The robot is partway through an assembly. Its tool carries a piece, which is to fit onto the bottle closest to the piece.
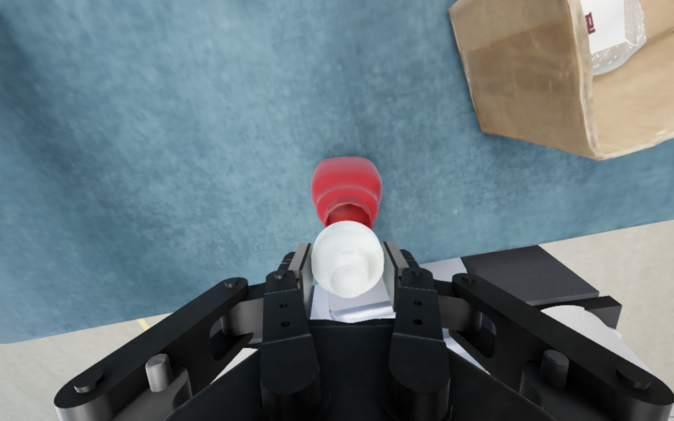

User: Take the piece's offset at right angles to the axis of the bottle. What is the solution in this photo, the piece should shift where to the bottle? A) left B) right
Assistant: B

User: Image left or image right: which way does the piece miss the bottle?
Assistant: Image left

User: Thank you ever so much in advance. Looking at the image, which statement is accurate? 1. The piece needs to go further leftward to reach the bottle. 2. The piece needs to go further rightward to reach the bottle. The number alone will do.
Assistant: 2

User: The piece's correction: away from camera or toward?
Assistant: Toward the camera.

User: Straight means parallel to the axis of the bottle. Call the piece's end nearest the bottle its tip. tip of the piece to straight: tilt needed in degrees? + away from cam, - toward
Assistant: -10°

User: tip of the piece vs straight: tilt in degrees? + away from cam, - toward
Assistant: +10°

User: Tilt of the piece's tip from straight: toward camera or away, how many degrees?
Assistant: Away, 10°
